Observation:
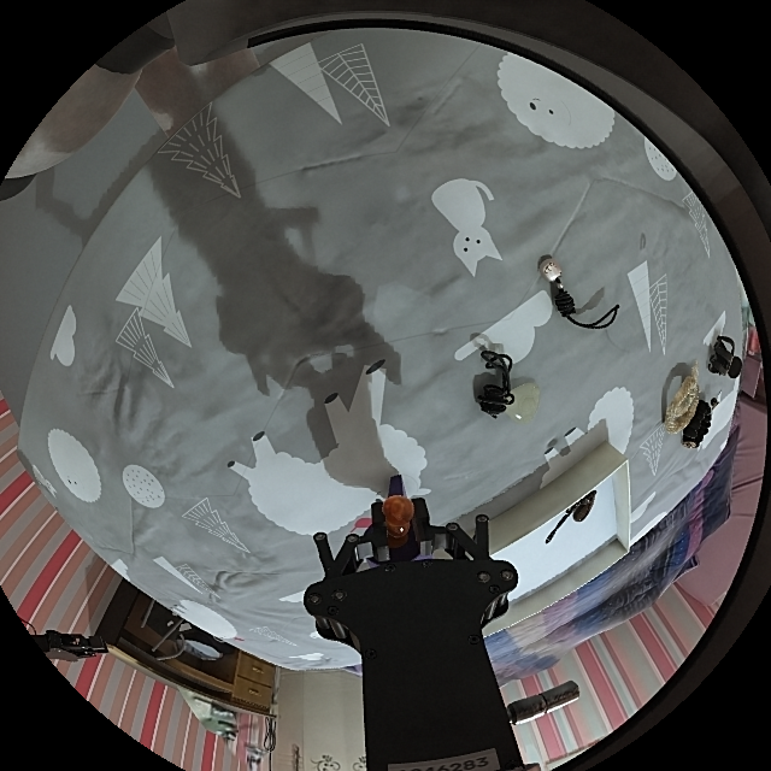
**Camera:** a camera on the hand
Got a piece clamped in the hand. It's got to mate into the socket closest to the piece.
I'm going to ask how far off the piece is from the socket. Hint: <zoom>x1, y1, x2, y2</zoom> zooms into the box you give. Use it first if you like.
<zoom>330, 470, 460, 600</zoom>
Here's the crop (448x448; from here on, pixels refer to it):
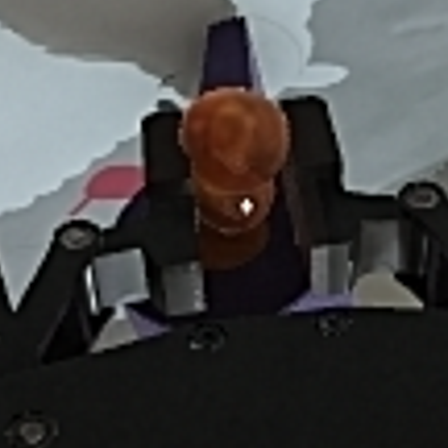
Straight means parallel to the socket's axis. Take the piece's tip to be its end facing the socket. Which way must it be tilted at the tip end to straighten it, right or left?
right
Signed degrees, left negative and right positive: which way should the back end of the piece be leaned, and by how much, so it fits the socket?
-10.4°
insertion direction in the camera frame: [0.22, 0.90, 0.37]
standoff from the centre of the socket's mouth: 0.1 mm
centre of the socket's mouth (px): [221, 235]
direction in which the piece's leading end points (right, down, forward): [0.01, 0.88, 0.47]
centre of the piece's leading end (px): [230, 227]
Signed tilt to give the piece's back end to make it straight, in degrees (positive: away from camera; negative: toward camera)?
+8.4°
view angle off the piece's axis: 33.1°
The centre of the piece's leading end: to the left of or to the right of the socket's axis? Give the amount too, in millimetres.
2.1 mm right
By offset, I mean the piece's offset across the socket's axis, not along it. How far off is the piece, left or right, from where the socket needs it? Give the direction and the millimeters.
2.1 mm right
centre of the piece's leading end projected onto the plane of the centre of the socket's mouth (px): [230, 227]
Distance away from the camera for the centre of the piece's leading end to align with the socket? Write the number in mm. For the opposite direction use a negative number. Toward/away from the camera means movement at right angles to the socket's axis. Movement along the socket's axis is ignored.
-1.1
